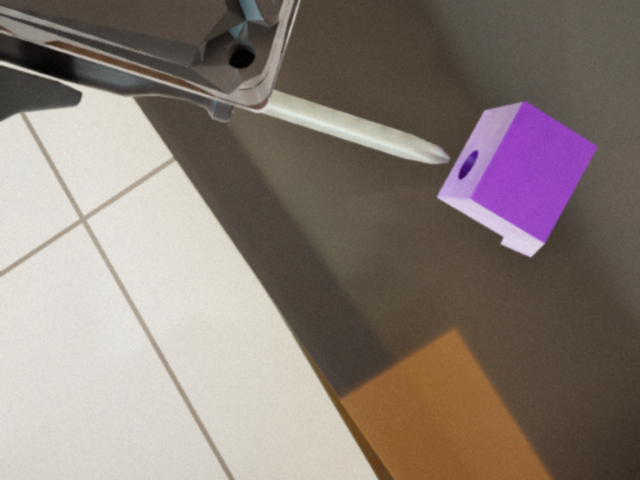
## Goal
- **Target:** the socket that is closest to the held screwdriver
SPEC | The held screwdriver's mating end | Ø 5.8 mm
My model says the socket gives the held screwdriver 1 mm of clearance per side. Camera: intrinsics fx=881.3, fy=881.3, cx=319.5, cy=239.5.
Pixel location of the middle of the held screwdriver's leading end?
(448, 159)
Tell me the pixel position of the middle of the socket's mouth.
(468, 164)
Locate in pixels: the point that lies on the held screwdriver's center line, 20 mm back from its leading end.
(370, 134)
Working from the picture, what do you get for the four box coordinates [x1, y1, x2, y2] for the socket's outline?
[458, 150, 478, 179]
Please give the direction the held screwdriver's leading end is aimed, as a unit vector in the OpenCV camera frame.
[0.95, 0.28, 0.16]
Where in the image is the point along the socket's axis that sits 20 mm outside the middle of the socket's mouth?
(394, 120)
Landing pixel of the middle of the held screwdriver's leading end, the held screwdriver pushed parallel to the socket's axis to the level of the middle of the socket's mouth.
(456, 164)
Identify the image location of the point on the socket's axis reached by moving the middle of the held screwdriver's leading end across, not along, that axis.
(460, 160)
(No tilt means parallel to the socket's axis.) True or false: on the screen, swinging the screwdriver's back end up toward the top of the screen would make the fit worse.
False
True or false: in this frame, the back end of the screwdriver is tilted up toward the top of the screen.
False
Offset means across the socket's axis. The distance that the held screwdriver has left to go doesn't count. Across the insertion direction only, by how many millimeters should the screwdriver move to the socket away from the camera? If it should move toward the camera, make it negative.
-8.5 mm
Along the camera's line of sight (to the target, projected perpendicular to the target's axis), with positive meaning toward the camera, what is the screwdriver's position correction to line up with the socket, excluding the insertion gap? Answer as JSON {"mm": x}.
{"mm": 8.5}
